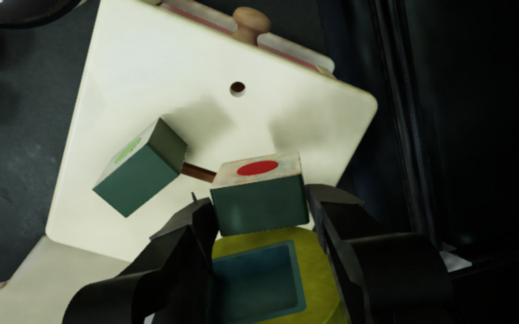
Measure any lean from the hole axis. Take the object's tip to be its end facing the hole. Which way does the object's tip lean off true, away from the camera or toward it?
Toward

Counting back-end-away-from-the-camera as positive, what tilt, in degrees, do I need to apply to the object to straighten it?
-9 degrees

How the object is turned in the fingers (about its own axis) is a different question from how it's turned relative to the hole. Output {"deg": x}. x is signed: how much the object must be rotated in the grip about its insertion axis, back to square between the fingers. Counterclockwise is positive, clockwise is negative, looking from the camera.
{"deg": 2}

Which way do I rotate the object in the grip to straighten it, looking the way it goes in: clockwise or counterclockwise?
counterclockwise

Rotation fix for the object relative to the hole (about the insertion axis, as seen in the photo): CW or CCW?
CCW

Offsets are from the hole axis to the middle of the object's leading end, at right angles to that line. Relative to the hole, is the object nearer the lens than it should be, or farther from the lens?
Farther

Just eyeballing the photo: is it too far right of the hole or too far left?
It's too far right.

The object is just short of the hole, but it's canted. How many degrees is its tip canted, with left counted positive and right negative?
+6°

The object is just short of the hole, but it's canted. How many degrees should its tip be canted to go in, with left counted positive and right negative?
-6°
